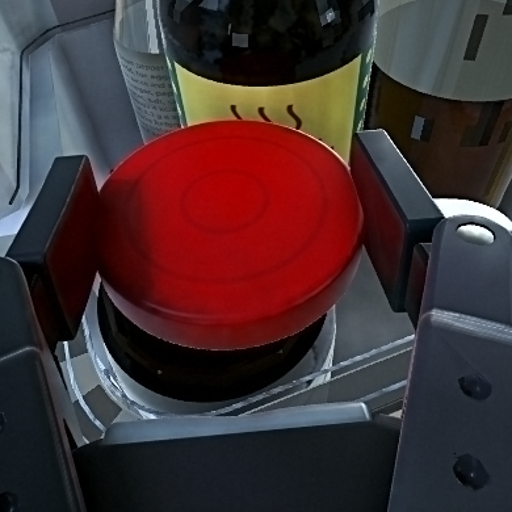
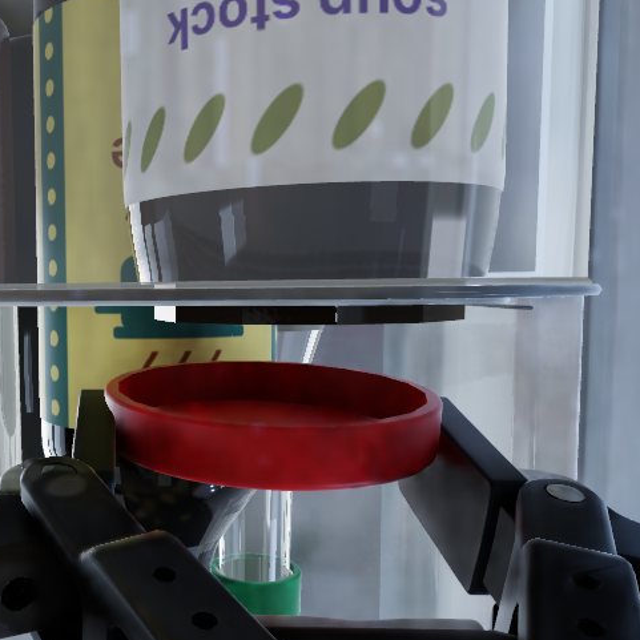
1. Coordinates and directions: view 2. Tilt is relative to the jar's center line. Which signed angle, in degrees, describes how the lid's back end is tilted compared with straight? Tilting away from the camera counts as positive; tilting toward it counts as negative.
+4.3°

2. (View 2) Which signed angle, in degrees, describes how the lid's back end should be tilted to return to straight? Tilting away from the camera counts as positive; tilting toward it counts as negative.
-4.3°

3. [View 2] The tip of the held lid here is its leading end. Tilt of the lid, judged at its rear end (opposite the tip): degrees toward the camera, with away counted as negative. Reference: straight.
-4.3°

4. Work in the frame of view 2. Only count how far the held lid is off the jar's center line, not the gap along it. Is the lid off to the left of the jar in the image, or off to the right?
It's off to the left.

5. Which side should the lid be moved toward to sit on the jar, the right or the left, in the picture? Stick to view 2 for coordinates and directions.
right

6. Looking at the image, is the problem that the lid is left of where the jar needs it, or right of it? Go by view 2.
It's left of it.
